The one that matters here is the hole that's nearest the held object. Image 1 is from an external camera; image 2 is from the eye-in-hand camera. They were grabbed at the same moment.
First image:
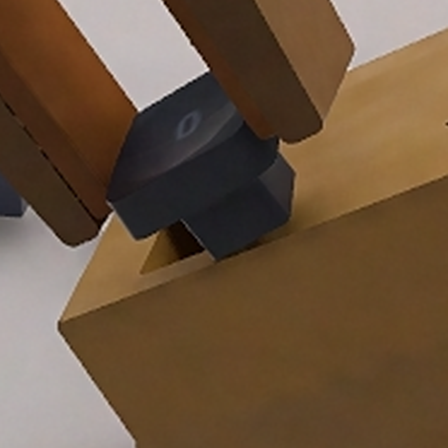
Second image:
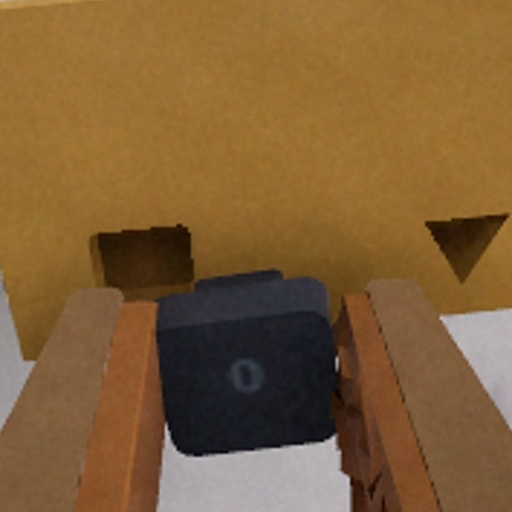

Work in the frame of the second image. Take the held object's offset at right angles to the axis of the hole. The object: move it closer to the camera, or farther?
Closer
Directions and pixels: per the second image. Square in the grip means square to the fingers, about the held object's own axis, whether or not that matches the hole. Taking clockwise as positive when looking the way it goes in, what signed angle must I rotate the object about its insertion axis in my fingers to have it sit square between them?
7°
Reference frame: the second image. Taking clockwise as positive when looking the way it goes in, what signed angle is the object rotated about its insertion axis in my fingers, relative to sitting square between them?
-7°
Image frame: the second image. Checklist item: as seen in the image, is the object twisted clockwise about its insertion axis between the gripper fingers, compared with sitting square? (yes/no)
No
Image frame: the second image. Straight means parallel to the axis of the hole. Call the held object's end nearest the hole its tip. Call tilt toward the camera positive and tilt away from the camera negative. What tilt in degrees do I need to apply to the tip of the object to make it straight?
-7°
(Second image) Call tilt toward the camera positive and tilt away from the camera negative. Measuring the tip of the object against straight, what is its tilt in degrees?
+7°
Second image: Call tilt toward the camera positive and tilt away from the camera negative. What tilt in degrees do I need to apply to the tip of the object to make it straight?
-7°
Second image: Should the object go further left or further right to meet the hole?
left
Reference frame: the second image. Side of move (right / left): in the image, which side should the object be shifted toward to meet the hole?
Left
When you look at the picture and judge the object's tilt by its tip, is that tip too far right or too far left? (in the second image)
The tip is too far right.
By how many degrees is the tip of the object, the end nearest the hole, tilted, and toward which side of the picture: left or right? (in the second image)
4° to the right
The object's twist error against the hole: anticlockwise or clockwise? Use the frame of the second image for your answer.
The twist error is anticlockwise.
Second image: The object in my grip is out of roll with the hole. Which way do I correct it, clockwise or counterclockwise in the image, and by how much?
Clockwise, by 5°.
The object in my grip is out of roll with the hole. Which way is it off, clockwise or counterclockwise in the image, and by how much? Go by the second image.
Counterclockwise, by 5°.
